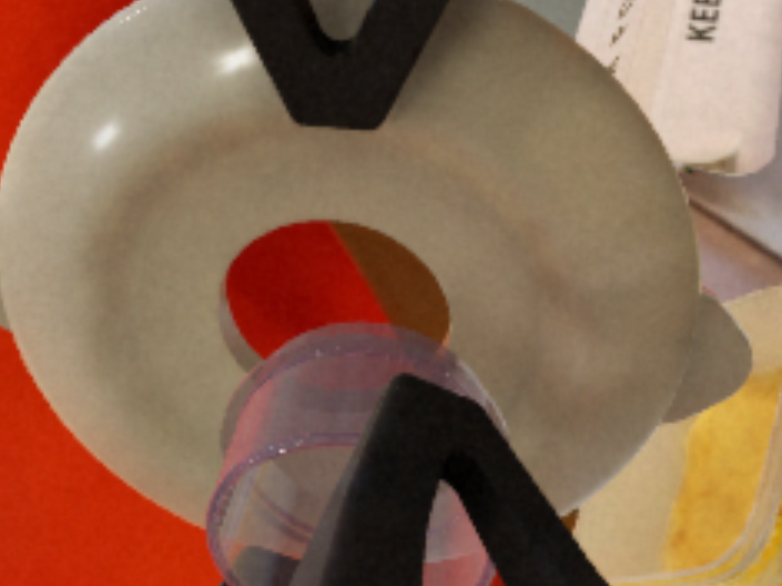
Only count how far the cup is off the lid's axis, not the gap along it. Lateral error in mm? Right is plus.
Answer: 10 mm
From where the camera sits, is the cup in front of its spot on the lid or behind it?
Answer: in front
